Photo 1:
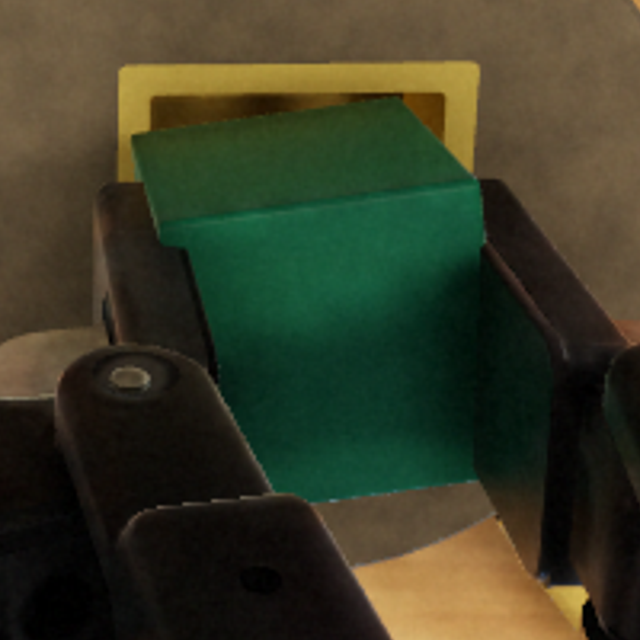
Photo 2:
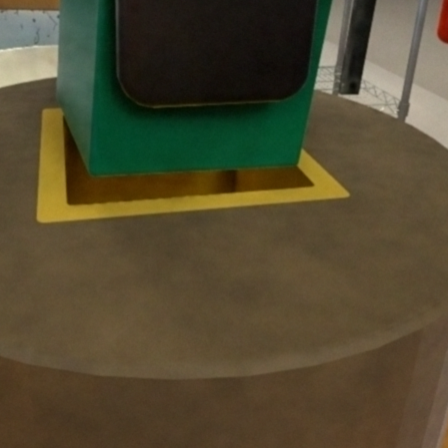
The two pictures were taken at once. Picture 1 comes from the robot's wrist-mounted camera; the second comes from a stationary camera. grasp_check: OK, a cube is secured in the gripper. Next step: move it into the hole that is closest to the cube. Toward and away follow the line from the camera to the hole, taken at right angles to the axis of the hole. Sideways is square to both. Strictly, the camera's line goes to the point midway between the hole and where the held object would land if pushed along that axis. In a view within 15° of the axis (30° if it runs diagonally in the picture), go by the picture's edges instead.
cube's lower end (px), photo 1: [279, 242]
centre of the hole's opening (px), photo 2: [172, 145]
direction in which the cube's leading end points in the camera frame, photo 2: [-0.12, 0.93, 0.34]
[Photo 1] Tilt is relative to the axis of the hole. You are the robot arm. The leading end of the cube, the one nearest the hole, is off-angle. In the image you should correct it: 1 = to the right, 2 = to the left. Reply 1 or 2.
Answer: 1
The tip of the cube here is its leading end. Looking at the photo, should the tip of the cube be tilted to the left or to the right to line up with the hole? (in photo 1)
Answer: To the right.
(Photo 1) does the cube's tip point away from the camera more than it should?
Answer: yes
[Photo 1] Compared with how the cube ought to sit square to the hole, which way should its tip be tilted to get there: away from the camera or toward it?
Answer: Toward it
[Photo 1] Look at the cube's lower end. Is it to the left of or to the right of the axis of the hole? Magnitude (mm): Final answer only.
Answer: 1.9 mm left
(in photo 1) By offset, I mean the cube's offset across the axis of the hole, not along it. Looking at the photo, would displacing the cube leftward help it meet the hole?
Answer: No
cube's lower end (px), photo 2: [167, 130]
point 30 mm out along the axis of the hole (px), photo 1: [351, 367]
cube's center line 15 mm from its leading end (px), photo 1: [306, 295]
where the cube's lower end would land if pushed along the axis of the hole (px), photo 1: [276, 236]
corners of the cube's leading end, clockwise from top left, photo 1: [128, 132], [400, 94], [425, 350], [161, 387]
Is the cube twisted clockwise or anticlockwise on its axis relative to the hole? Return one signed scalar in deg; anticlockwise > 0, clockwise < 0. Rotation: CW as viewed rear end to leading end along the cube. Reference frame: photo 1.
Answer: 7
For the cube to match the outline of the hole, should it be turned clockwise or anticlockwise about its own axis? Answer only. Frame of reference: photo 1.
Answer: clockwise
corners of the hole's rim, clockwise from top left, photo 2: [62, 114], [240, 107], [316, 186], [66, 206]
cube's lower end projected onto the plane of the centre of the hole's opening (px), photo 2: [166, 141]
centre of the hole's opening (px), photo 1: [292, 231]
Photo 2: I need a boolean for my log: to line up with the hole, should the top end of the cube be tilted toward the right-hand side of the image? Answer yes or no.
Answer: no
